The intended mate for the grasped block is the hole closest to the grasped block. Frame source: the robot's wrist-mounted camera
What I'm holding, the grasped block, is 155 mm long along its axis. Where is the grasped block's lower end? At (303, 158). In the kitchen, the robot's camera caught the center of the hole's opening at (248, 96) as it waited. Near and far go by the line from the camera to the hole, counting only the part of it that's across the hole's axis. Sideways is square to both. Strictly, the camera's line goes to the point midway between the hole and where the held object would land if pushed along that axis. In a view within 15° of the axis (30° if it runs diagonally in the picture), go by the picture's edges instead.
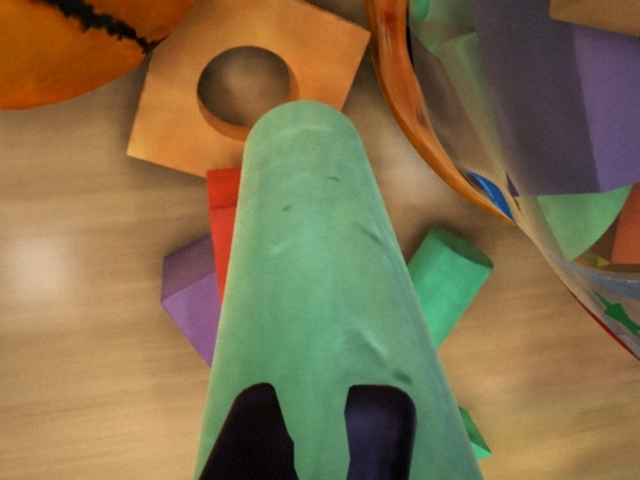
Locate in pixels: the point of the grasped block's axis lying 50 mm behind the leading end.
(312, 235)
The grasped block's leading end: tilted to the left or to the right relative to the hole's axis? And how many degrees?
right, 8 deg
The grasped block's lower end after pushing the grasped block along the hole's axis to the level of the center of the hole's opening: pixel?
(277, 108)
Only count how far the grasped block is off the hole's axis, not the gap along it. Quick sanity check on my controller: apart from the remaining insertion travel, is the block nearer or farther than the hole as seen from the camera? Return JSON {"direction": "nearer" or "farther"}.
{"direction": "farther"}
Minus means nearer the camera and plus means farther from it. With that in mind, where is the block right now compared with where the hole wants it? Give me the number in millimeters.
+9.0 mm
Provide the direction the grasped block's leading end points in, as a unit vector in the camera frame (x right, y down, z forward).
[-0.07, -0.49, 0.87]
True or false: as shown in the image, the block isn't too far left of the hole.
True
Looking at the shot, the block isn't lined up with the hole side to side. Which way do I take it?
Left
